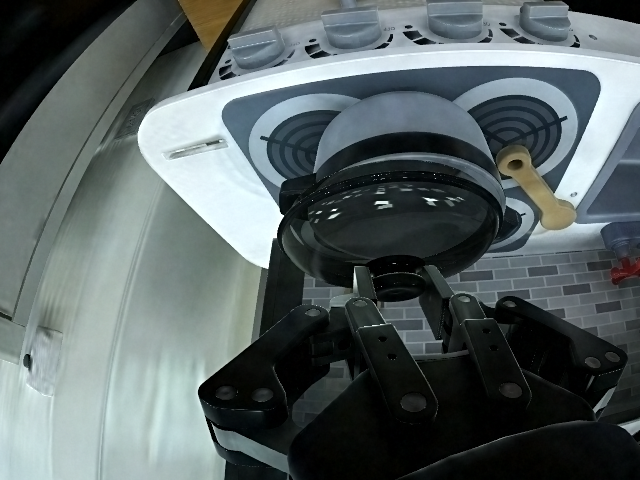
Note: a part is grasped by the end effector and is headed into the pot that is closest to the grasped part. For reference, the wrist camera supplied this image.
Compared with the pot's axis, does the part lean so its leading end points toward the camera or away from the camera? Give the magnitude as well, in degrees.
1 deg toward
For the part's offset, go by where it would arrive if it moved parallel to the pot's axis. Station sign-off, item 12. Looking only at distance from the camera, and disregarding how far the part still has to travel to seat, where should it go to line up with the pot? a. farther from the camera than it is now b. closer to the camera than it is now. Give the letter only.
a
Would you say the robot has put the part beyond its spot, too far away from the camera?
No
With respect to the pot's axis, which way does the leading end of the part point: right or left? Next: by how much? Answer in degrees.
3 deg left
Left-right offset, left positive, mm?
10 mm
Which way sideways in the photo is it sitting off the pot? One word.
left
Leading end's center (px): [390, 225]
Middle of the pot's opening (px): [407, 222]
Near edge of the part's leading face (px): [382, 160]
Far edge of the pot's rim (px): [407, 260]
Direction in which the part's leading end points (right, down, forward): [0.01, -0.89, 0.45]
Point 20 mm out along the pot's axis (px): [409, 251]
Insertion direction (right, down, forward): [0.07, -0.89, 0.45]
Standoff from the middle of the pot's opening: 14 mm
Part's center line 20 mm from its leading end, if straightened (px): [391, 259]
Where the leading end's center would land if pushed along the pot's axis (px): [389, 203]
